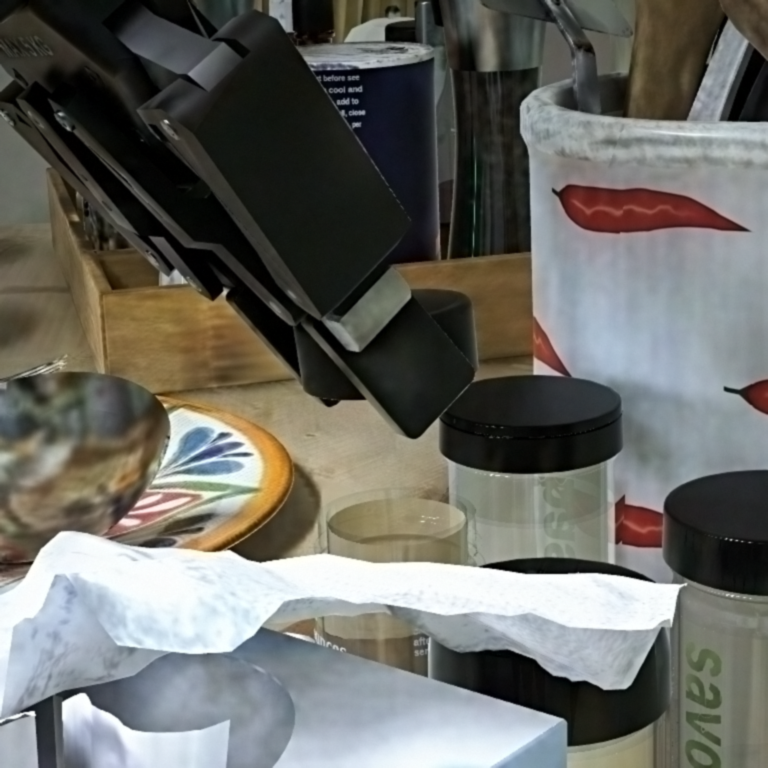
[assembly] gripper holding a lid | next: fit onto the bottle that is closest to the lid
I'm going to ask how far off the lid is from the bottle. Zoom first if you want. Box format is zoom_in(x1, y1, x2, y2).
zoom_in(270, 340, 530, 600)
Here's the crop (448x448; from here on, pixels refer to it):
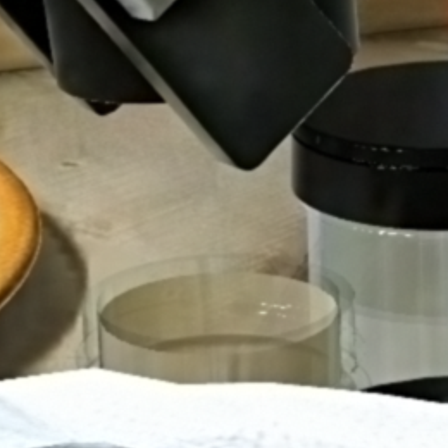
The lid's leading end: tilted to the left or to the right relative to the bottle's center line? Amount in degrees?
5° right
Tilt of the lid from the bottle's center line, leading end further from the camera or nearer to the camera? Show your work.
If it were straight, the lid would be seen about 74° from end-on
It's seen about 77° from end-on
Its top leans 77 - 74 = 3° further from the camera, so its leading end points nearer to the camera
So: Nearer
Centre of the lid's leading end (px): (208, 65)
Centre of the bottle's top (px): (218, 298)
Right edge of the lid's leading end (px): (360, 46)
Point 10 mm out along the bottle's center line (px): (215, 228)
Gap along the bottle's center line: 33.1 mm
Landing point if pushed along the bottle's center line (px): (217, 298)
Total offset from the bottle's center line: 0.2 mm
